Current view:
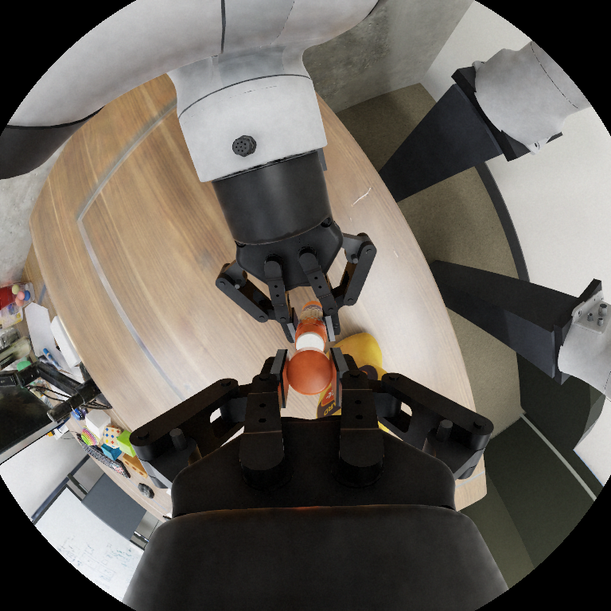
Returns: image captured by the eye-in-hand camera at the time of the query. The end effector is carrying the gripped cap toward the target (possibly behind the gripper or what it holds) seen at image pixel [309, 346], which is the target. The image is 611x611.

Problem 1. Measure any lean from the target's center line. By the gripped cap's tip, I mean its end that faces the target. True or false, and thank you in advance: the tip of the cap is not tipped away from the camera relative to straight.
False
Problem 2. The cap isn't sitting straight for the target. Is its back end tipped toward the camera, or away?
Toward
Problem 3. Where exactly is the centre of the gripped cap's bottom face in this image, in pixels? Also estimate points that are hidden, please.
(309, 366)
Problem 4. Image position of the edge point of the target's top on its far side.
(308, 358)
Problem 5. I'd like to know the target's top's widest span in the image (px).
28
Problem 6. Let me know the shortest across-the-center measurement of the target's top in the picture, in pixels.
25
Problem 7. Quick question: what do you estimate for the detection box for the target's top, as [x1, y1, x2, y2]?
[295, 333, 323, 358]
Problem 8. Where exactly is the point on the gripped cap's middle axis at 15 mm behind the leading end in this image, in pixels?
(309, 370)
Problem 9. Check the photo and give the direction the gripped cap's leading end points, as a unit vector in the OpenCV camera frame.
[0.01, 0.09, 1.00]
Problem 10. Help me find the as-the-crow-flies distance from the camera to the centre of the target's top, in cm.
19.3 cm
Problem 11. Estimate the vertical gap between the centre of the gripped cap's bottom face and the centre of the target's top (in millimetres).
33.0
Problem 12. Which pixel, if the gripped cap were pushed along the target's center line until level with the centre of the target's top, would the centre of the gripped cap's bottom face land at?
(311, 346)
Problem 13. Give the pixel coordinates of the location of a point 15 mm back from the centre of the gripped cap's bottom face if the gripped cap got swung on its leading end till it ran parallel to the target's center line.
(308, 378)
